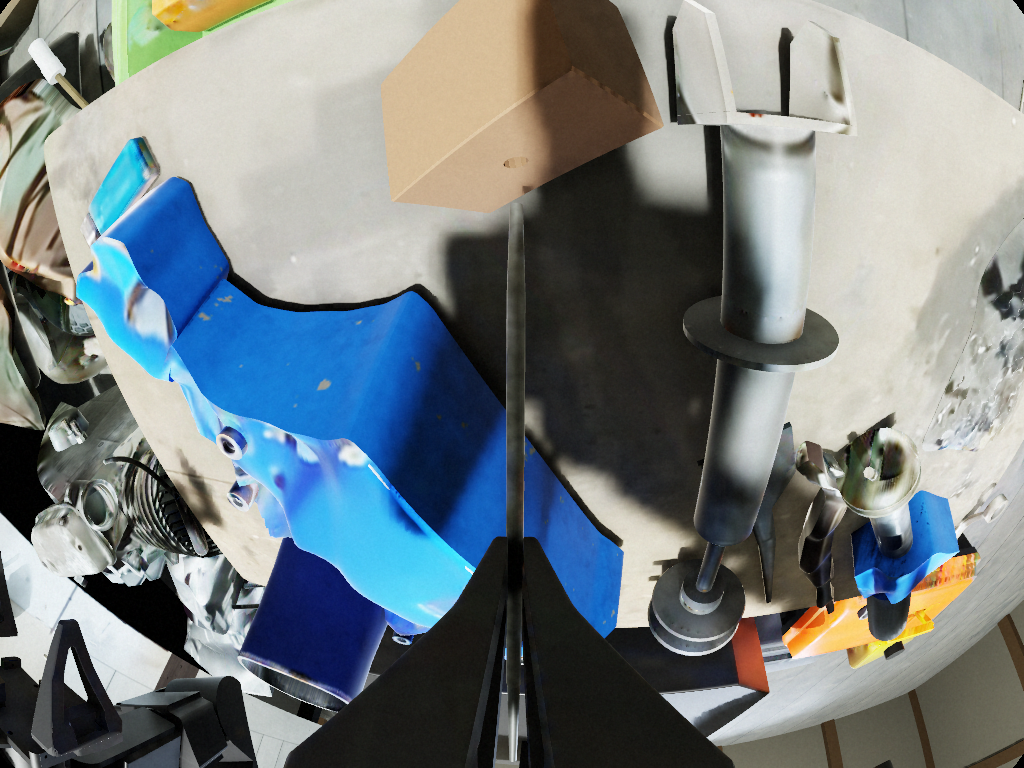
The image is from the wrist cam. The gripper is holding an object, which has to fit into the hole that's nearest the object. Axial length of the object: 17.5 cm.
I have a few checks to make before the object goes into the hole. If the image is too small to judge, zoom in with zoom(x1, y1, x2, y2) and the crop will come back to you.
zoom(410, 110, 630, 330)
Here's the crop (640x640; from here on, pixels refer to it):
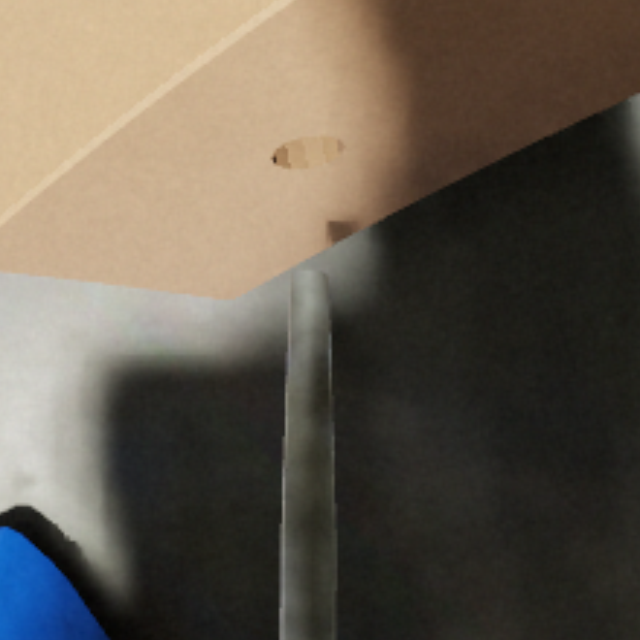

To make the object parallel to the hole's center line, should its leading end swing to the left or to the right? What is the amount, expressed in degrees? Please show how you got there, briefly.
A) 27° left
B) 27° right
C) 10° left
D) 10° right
Leading end at (309, 275)
20 mm back along its center line: (308, 522)
If it were straight, that would be at (354, 515)
The difference has a component of 47.0 px to the left
At about 13.02 px/mm, that's 47.0 / 13.02 = 3.6 mm
Its rear end leans asin(3.6 / 20) = 10° that way, so its leading end points to the right
Answer: C
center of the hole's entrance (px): (308, 152)
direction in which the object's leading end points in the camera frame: [0.00, -0.99, -0.11]
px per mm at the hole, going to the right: 12.3
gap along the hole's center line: 11.2 mm
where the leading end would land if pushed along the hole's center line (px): (285, 154)
